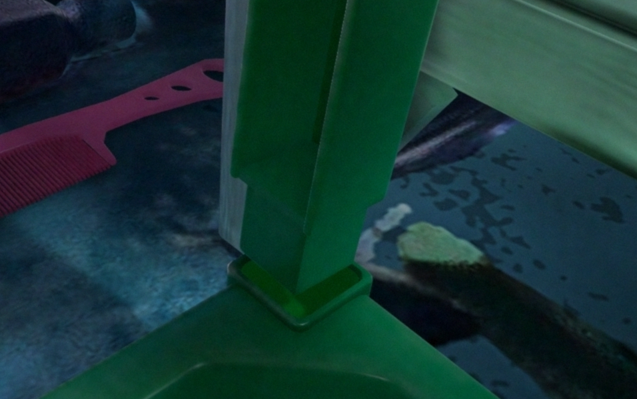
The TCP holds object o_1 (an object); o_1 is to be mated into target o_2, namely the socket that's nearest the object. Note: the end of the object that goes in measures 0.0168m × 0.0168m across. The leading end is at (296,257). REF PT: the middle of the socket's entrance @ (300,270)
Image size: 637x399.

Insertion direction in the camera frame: [-0.10, 0.76, 0.65]
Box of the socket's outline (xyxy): [234, 227, 366, 319]
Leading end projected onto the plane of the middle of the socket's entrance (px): (295,263)
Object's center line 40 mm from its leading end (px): (331,73)
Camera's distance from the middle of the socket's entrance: 14.5 cm

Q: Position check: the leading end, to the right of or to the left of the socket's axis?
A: Left

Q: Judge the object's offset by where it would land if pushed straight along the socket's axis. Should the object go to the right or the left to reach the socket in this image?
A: The right

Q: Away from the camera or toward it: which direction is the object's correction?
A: Toward the camera.

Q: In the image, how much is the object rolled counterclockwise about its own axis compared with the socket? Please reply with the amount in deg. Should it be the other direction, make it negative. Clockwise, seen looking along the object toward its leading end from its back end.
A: -1

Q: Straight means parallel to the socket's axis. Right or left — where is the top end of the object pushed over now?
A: It is pushed over to the right.

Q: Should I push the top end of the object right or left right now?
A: Left
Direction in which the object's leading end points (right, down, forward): [-0.15, 0.77, 0.61]
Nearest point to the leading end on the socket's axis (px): (301,265)
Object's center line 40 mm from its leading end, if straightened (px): (319,76)

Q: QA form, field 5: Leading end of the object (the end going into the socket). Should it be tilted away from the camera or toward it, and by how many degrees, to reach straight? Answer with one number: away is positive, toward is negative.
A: 2°
